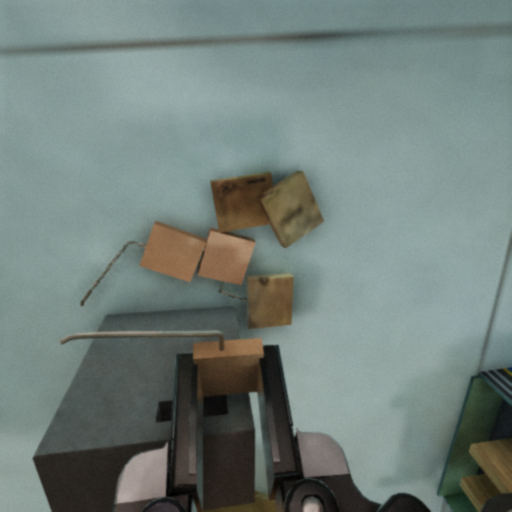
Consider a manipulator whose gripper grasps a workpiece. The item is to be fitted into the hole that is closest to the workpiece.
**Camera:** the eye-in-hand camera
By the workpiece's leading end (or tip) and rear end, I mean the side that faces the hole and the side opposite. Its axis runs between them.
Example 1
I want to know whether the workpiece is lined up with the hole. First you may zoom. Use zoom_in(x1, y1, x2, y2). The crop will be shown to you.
zoom_in(100, 210, 380, 490)
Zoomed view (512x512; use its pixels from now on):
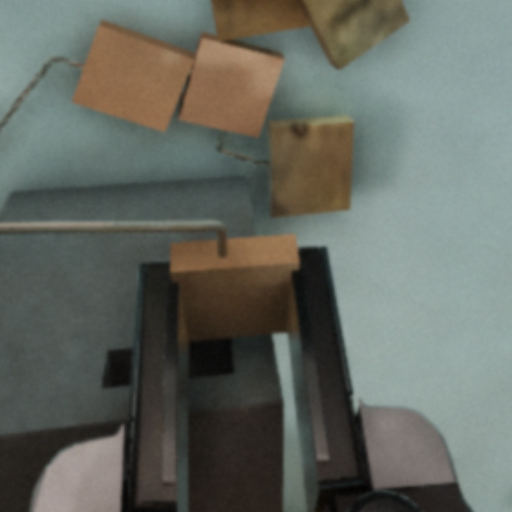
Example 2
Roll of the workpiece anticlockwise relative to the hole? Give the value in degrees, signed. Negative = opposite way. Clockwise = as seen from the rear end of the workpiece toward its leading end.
-2
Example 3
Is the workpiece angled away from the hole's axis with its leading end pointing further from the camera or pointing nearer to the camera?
further
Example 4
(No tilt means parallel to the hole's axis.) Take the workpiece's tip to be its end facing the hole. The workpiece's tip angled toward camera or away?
away
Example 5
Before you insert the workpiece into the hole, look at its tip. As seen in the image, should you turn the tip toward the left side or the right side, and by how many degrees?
The left side, 2 degrees
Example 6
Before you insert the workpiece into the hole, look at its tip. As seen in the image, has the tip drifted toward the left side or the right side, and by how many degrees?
The right side, 2 degrees
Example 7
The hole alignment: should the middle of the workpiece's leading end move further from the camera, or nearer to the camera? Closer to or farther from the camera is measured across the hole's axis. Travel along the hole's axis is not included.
nearer
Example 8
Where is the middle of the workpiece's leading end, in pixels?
(237, 323)
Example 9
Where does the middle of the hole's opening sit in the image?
(169, 361)
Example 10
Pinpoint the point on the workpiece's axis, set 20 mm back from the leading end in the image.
(235, 267)
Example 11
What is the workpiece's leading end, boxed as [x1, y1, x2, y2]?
[181, 305, 292, 342]
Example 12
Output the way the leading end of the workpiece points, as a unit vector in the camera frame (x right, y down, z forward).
[-0.04, 0.74, 0.67]
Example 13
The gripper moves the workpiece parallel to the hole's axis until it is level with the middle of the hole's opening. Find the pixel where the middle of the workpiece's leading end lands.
(237, 348)
